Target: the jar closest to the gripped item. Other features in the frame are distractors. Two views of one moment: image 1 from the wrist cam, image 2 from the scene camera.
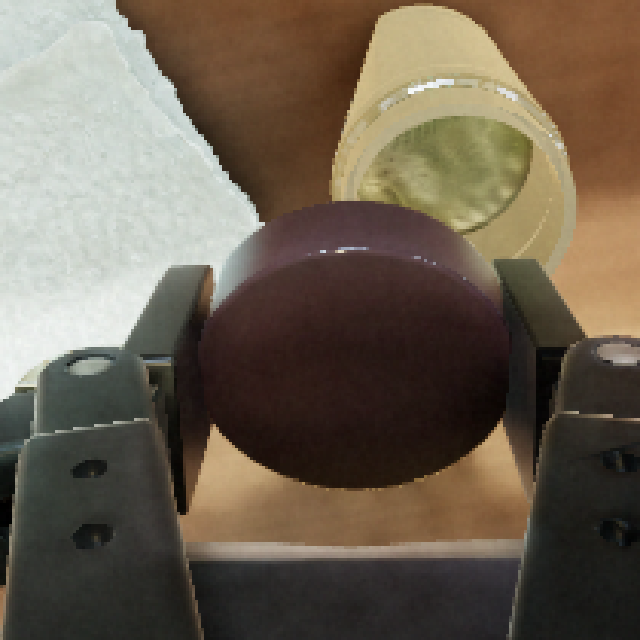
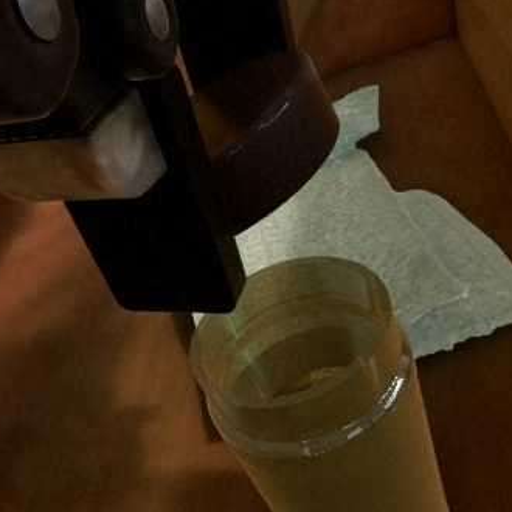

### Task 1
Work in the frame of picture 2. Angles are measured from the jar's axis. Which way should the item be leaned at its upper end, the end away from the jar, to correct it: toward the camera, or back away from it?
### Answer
Toward the camera
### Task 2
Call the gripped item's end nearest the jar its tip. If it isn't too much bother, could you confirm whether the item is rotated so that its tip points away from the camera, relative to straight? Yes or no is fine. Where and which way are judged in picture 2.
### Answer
No
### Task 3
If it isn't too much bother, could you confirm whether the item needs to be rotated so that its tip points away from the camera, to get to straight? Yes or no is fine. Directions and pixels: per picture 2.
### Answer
Yes
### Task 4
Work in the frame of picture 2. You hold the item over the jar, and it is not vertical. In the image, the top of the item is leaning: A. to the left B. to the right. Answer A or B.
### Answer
A
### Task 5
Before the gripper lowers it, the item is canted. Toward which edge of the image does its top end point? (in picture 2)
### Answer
Left
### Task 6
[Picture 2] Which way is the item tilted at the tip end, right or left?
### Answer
Right
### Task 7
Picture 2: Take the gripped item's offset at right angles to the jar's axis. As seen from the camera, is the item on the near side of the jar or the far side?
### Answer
far
